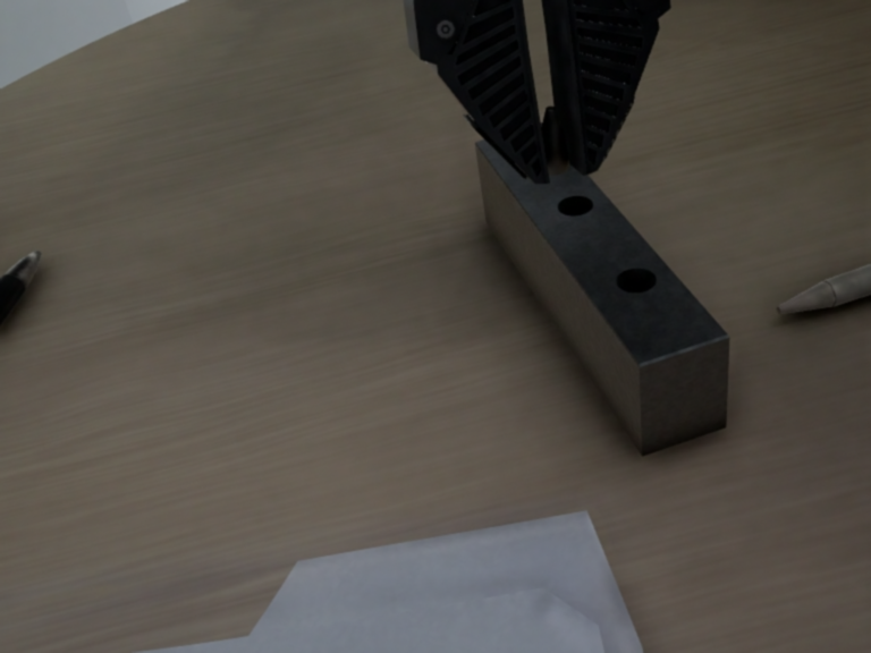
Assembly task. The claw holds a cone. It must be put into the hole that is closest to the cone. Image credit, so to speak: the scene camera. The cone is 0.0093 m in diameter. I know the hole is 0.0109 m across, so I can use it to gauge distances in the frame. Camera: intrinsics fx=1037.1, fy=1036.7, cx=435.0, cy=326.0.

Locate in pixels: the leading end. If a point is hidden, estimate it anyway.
[553, 166]

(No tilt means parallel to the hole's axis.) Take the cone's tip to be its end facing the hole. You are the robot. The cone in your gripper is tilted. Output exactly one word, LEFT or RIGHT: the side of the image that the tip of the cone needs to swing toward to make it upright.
RIGHT

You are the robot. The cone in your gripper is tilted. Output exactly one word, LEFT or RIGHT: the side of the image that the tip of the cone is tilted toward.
LEFT

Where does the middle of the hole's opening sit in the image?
[575, 205]

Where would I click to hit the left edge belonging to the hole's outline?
[557, 207]

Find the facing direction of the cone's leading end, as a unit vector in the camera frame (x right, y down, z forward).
[0.12, 0.71, 0.69]

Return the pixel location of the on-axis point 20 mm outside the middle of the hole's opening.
[570, 149]

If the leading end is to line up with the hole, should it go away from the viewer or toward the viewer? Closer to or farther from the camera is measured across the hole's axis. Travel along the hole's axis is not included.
away

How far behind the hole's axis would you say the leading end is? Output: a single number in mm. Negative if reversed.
-0.9

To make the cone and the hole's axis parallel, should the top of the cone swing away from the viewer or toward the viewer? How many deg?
away, 5°

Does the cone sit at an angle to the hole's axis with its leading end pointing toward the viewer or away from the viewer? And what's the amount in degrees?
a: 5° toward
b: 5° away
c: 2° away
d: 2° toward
b

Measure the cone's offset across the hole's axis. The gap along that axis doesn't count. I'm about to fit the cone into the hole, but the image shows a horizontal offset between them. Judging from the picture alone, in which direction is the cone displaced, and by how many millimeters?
Left, 5.5 mm.

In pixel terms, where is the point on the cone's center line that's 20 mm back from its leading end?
[550, 108]

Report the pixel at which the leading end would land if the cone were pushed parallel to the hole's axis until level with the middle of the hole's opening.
[557, 209]
